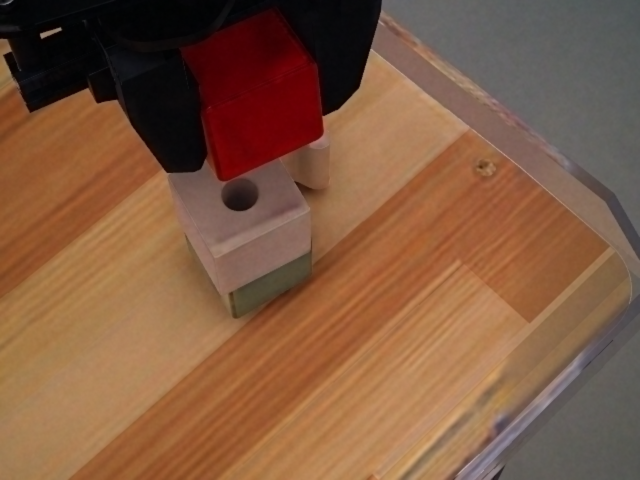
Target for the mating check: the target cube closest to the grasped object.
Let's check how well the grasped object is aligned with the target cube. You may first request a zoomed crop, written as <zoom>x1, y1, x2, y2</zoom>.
<zoom>100, 0, 490, 390</zoom>
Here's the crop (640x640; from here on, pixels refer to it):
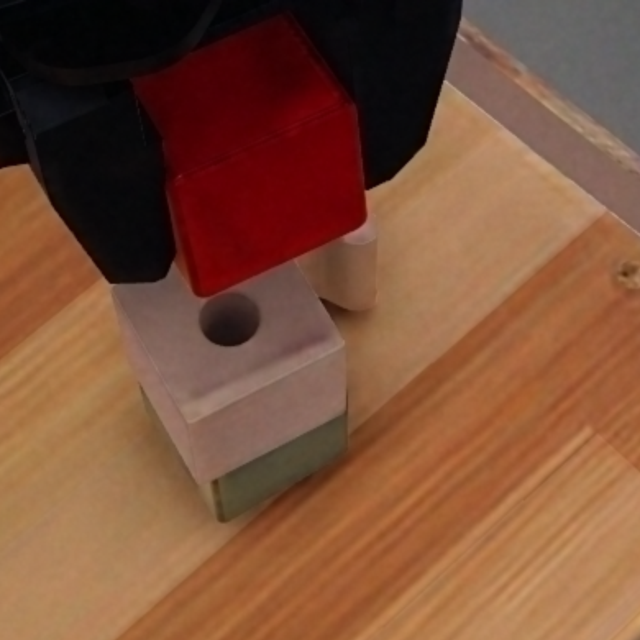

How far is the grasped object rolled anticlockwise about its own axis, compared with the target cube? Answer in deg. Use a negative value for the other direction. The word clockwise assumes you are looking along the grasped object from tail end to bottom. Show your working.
Across its bottom, its midline runs from (156, 236) to (324, 159)
Matched to the target cube, that would run from (157, 237) to (323, 158)
So it's rolled about 1° clockwise
Final answer: -1

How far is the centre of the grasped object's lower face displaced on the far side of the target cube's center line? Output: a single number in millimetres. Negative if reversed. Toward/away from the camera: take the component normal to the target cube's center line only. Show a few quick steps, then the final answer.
Bottom at (241, 197), target cube at (227, 314)
Gap along the axis ≈ 33.6 mm
Pushed straight on, it lands at (252, 298)
Its miss has a component of 12.5 px further from the camera
Scale that way ≈ 5.28 px/mm
Offset = 12.5 / 5.28 = 2.4 mm
Final answer: 2.4

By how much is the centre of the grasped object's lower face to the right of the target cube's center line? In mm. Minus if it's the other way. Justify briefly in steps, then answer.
Bottom at (241, 197), target cube at (227, 314)
Gap along the axis ≈ 33.6 mm
Pushed straight on, it lands at (252, 298)
Its miss has a component of 27.2 px to the right
Scale that way ≈ 5.95 px/mm
Offset = 27.2 / 5.95 = 4.6 mm
Final answer: 4.6

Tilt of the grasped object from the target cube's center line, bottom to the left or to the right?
right

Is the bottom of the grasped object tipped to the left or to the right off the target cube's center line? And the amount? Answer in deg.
2° right

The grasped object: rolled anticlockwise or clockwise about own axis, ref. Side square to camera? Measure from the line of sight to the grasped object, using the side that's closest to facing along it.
anticlockwise

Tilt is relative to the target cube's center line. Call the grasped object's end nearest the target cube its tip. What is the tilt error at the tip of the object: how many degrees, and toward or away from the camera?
8° toward the camera

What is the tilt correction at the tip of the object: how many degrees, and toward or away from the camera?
8° away from the camera

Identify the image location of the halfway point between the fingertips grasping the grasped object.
(240, 182)

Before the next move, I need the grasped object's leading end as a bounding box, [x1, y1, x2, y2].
[116, 96, 370, 306]

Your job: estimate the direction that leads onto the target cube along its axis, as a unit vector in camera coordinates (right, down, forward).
[0.00, 0.42, 0.91]

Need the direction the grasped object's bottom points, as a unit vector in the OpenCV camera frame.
[0.06, 0.54, 0.84]

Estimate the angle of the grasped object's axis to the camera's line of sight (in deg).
39
